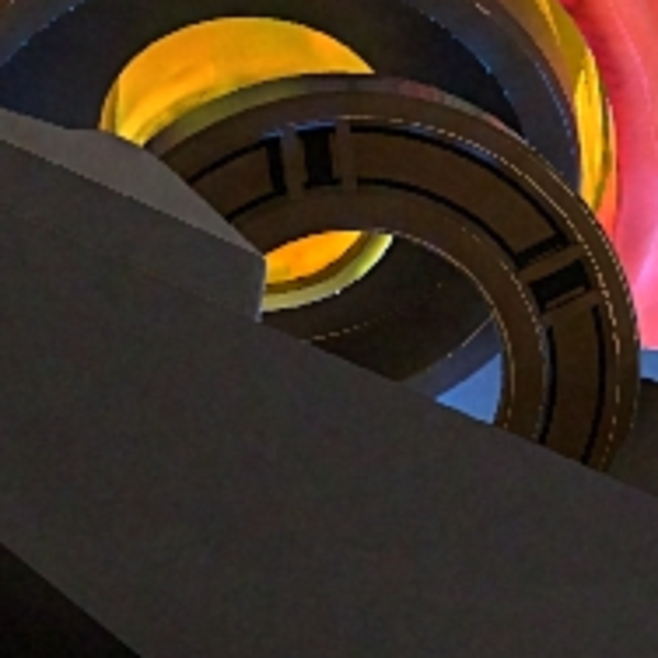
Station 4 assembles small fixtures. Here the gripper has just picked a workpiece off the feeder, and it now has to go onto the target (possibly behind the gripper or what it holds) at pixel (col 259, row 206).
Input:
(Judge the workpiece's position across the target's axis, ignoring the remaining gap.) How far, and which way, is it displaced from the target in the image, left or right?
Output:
4.8 mm right

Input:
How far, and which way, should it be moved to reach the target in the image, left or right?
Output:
4.8 mm left

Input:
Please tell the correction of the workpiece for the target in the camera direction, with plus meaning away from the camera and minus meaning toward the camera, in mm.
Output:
-3.9 mm

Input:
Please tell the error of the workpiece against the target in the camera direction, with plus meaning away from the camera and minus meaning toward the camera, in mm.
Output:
+3.9 mm

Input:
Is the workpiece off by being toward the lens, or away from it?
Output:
Away from the lens, 3.9 mm.

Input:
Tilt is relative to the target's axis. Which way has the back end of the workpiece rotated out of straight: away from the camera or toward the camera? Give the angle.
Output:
Toward the camera, 25.1°

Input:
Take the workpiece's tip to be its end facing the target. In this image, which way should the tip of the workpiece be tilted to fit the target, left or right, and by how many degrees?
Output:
Right, 5.2 degrees

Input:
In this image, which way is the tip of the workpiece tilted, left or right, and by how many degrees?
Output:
Left, 5.2 degrees

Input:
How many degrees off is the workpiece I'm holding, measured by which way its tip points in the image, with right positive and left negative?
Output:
-5.2°
